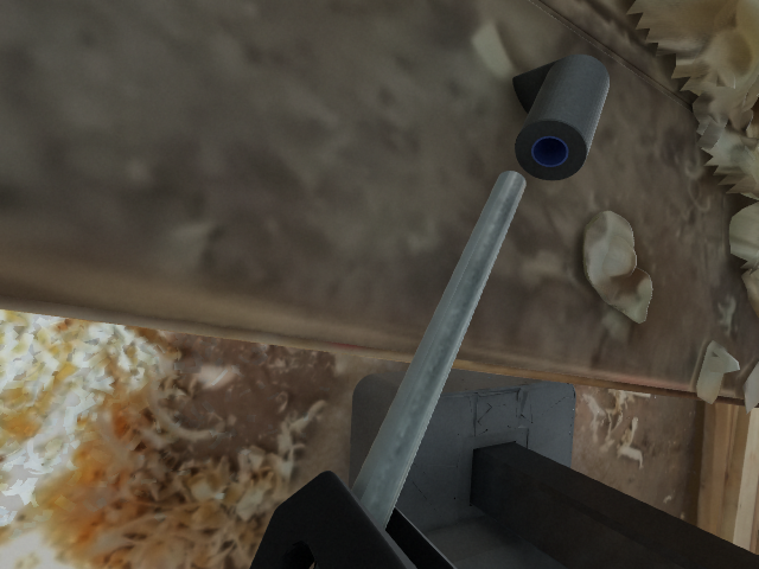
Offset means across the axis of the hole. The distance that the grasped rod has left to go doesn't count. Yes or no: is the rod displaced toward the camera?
No
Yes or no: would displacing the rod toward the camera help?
Yes
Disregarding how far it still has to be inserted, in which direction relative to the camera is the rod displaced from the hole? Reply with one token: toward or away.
away
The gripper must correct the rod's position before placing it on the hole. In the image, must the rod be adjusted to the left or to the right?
To the right
